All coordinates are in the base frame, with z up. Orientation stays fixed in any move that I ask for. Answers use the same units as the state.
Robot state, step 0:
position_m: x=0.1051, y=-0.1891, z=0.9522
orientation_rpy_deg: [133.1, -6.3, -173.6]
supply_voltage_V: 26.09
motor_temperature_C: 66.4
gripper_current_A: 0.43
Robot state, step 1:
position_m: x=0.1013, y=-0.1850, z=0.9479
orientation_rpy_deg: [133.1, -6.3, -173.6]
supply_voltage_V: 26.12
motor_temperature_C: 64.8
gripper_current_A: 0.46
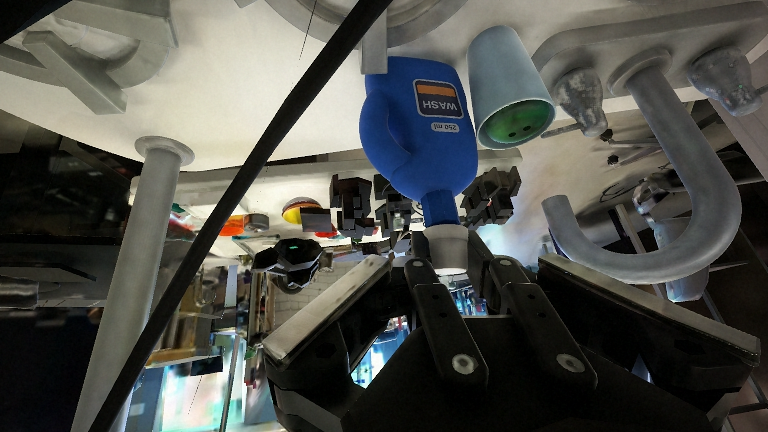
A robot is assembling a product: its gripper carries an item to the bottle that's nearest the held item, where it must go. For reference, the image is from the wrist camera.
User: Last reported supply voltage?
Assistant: 26.12 V
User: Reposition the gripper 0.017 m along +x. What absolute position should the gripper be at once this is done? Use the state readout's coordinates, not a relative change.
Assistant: x=0.1183, y=-0.1850, z=0.9479
